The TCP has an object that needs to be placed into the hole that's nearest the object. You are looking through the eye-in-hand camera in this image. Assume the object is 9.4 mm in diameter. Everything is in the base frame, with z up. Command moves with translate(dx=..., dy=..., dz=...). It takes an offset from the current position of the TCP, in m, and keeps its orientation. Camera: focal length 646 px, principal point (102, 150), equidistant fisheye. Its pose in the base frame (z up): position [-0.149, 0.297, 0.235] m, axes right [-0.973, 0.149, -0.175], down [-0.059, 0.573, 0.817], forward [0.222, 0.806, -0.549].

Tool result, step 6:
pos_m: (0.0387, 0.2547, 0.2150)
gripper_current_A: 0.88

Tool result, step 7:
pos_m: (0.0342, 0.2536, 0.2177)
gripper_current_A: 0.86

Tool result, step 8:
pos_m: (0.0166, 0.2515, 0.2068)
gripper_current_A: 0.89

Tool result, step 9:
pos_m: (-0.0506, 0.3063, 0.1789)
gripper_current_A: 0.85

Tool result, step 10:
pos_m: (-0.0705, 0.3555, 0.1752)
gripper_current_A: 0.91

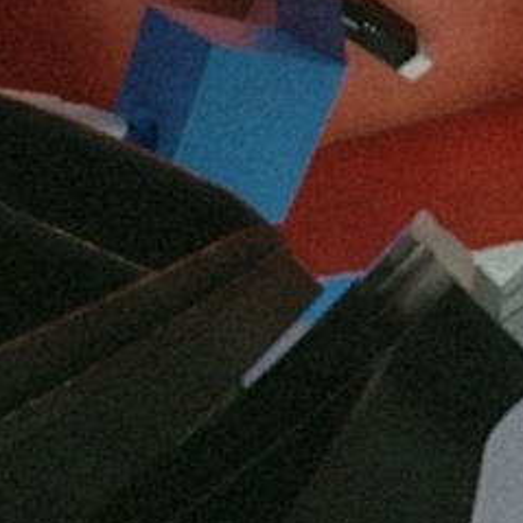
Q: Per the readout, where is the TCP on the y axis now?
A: 0.3555
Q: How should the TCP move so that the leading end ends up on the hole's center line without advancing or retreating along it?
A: translate(dx=0.0001, dy=0.0012, dz=0.0015)
